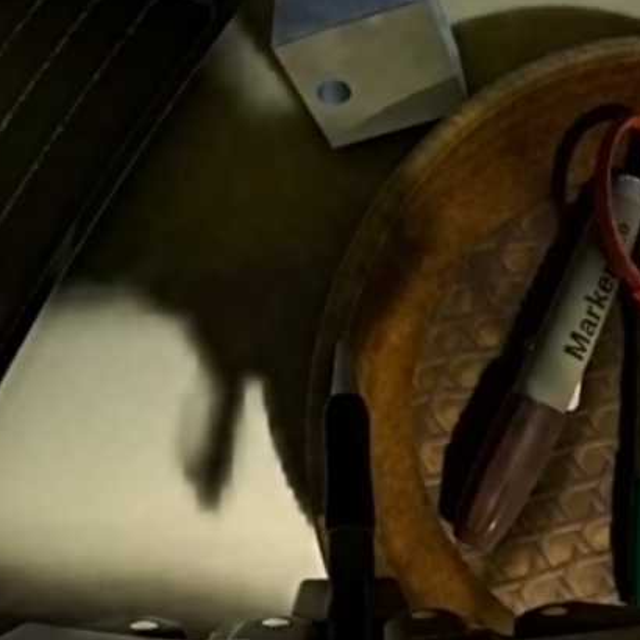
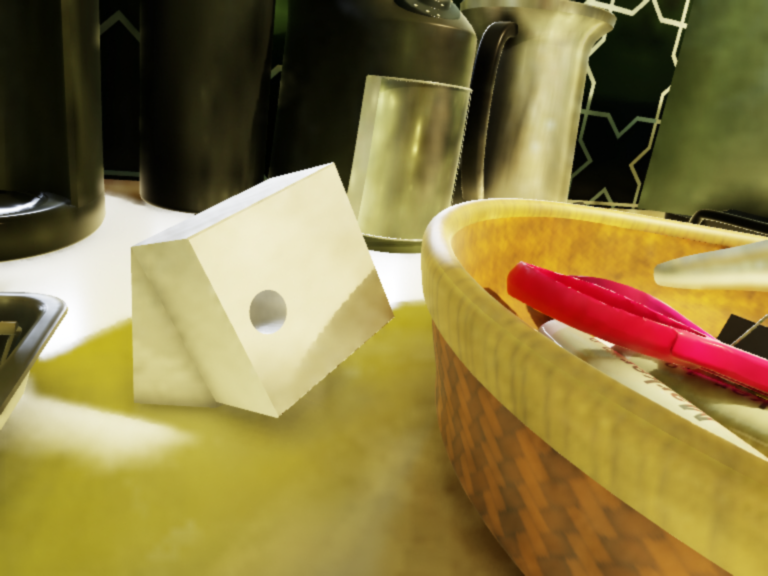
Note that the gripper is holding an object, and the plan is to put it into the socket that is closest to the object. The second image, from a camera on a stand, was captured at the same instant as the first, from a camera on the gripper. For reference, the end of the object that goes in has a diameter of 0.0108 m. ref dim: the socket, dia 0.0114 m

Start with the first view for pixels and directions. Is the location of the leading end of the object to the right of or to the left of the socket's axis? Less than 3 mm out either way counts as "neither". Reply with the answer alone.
neither
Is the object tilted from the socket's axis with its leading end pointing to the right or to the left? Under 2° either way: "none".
none
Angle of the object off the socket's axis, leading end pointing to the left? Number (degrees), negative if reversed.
-1
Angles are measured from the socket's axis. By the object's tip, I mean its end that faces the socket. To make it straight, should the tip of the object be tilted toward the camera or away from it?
The tip should be tilted 4° toward the camera.
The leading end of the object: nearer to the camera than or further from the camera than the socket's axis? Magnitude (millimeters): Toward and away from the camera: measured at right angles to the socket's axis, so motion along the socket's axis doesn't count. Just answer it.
7.2 mm nearer
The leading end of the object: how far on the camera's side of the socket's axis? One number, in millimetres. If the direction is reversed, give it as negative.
7.2
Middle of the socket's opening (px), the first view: [334, 92]
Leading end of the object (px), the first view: [344, 342]
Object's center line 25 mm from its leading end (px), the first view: [346, 435]
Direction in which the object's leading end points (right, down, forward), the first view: [-0.06, -0.76, 0.64]
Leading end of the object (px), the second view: [656, 275]
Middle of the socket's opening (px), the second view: [268, 311]
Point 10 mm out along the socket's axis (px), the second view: [291, 312]
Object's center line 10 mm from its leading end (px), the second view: [739, 268]
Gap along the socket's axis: 95.2 mm
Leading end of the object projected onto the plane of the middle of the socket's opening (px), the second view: [266, 283]
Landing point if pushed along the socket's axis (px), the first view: [334, 76]
